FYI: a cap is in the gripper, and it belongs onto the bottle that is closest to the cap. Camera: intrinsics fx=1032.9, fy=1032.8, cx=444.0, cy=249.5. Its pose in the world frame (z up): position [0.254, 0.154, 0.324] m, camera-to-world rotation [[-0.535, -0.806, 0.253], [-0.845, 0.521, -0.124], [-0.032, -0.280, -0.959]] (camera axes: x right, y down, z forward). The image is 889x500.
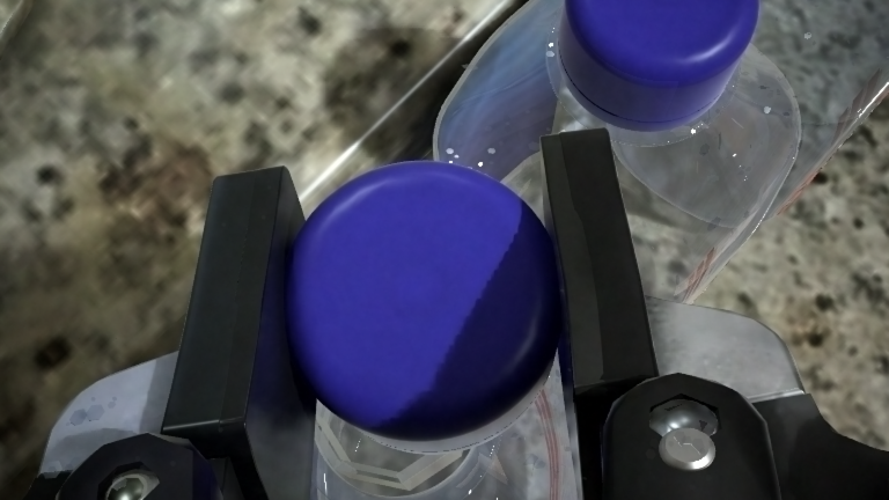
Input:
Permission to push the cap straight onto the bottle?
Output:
Not yet. Shift the cap 7.2 mm to the left and 4.7 mm toward the bottom of the picture. Then guide it straight on.

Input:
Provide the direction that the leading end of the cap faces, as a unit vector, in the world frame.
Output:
[0.00, -0.03, -1.00]

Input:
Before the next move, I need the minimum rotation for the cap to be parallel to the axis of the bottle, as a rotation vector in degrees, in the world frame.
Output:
[2, 0, 0]

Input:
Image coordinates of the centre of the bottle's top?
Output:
(386, 394)

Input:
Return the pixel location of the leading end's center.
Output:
(432, 328)

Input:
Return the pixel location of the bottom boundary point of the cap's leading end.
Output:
(432, 454)

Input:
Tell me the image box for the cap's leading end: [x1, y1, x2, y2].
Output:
[309, 210, 557, 454]

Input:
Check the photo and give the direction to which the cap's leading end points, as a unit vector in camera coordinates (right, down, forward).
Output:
[0.06, 0.27, 0.96]

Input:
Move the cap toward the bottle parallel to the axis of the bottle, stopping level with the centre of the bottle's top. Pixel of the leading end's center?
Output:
(439, 359)
